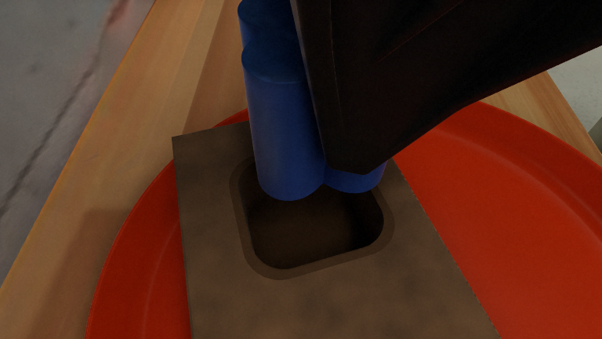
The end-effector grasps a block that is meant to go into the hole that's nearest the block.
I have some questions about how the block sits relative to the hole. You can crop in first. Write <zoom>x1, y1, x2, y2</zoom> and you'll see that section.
<zoom>200, 40, 480, 320</zoom>
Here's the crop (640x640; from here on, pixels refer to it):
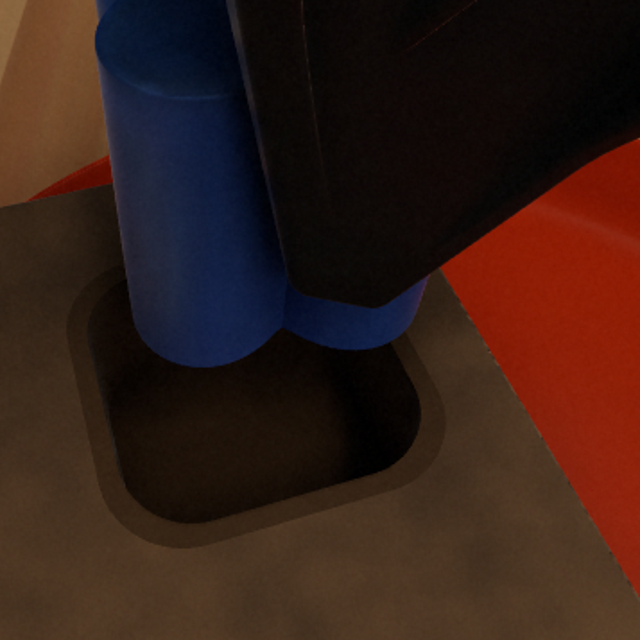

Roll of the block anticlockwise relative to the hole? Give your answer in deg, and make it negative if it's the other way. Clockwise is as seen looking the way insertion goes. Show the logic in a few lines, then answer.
Across its leading end, its midline runs from (126, 259) to (396, 232)
Matched to the hole, that would run from (129, 275) to (390, 217)
So it's rolled about 9° clockwise
Final answer: -9

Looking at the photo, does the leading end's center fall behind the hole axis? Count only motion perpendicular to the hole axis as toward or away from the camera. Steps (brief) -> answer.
Leading end at (263, 245), hole at (246, 364)
Gap along the axis ≈ 5.4 mm
Pushed straight in, it lands at (263, 271)
Its miss has a component of 92.8 px away from the viewer
Scale that way ≈ 6.09 px/mm
Offset = 92.8 / 6.09 = 15.2 mm
Final answer: Yes

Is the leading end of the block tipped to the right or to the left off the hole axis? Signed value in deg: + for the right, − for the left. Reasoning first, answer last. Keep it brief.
Leading end at (263, 245)
10 mm back along its center line: (267, 191)
If it were straight, that would be at (264, 191)
The difference has a component of 2.5 px to the right
At about 8.17 px/mm, that's 2.5 / 8.17 = 0.3 mm
Its tail end leans asin(0.3 / 10) = 2° that way, so its leading end points to the left
Final answer: -2

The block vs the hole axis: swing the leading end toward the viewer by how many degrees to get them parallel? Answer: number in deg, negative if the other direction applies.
0

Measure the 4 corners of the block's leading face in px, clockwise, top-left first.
(118, 163), (364, 141), (436, 342), (136, 377)

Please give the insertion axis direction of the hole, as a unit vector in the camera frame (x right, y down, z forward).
[0.02, 0.62, 0.79]

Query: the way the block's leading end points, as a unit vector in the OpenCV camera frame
[-0.01, 0.61, 0.79]
